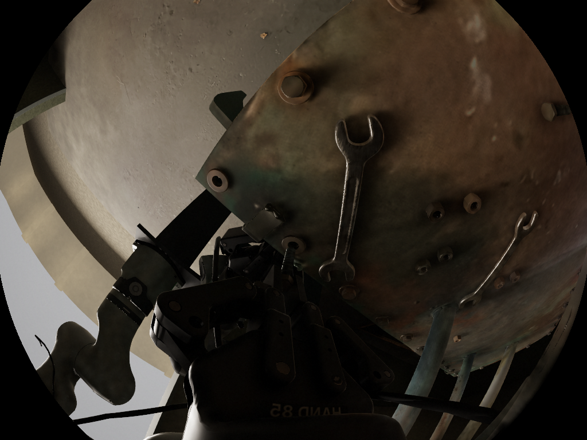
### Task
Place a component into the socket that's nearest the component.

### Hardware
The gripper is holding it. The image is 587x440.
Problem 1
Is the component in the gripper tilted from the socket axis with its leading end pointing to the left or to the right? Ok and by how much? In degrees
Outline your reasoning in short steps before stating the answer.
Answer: Leading end at [291, 250]
30 mm back along its center line: [286, 271]
If it were straight, that would be at [282, 274]
The difference has a component of 2.5 px to the right
At about 1.19 px/mm, that's 2.5 / 1.19 = 2.1 mm
Its back end leans asin(2.1 / 30) = 4° that way, so its leading end points to the left
So: 4° left
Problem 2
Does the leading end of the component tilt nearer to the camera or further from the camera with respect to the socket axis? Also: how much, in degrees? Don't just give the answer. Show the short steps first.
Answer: Leading end at [291, 250]
30 mm back along its center line: [286, 271]
If it were straight, that would be at [282, 274]
The difference has a component of 3.2 px nearer to the camera
At about 0.7 px/mm, that's 3.2 / 0.7 = 4.6 mm
Its back end leans asin(4.6 / 30) = 9° that way, so its leading end points further from the camera
So: 9° further
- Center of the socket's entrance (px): [293, 245]
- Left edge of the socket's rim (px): [287, 243]
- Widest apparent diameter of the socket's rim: 12 px
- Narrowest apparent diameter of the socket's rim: 8 px
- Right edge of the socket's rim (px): [298, 247]
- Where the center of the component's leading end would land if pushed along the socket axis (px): [292, 246]
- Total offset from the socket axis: 2.3 mm
